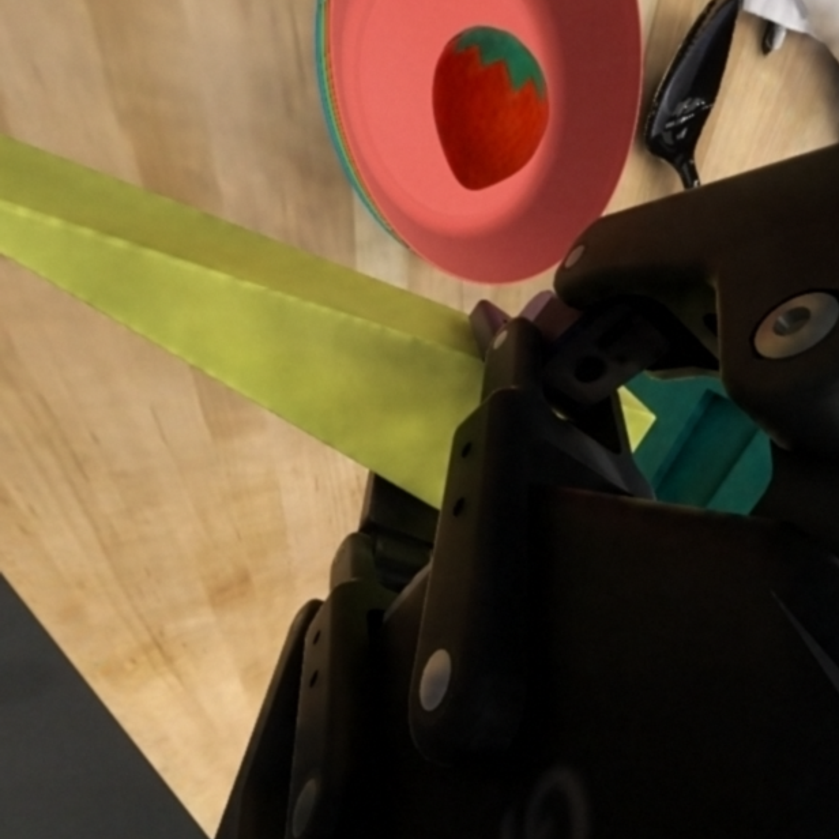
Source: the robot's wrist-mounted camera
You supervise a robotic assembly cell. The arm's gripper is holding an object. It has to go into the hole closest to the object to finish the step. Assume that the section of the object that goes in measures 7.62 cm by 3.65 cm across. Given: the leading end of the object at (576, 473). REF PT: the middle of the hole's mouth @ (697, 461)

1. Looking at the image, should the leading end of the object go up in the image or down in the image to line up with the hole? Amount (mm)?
Up, 10.3 mm
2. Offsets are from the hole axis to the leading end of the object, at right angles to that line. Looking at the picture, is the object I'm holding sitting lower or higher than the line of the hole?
lower
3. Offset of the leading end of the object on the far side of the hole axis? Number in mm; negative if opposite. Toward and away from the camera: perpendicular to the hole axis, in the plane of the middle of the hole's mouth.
-9.6
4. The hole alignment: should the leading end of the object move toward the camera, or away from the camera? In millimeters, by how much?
Away, 9.6 mm
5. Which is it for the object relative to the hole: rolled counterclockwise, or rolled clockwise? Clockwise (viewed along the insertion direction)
Clockwise
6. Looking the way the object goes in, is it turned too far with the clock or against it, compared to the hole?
With it
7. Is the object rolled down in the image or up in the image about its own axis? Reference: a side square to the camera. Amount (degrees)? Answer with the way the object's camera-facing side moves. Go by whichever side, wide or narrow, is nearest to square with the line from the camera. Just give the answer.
Down, 34°
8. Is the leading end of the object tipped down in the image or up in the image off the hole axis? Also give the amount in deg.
Down, 4°
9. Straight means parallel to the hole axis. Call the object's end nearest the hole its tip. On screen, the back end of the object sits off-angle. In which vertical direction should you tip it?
Down
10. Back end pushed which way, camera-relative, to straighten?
Toward the camera.
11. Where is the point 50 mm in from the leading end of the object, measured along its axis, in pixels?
(455, 455)
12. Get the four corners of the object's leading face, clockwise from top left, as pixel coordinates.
(602, 365), (657, 417), (551, 575), (520, 511)
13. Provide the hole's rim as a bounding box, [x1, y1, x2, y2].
[641, 388, 766, 534]
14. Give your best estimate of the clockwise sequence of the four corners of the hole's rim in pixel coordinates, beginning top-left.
(706, 388), (766, 418), (687, 534), (641, 496)
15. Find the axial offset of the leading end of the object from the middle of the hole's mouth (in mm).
116.0 mm
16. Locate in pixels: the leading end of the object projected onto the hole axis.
(560, 446)
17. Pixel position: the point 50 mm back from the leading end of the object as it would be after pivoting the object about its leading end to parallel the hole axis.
(467, 467)
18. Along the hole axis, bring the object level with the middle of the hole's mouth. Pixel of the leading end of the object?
(712, 480)
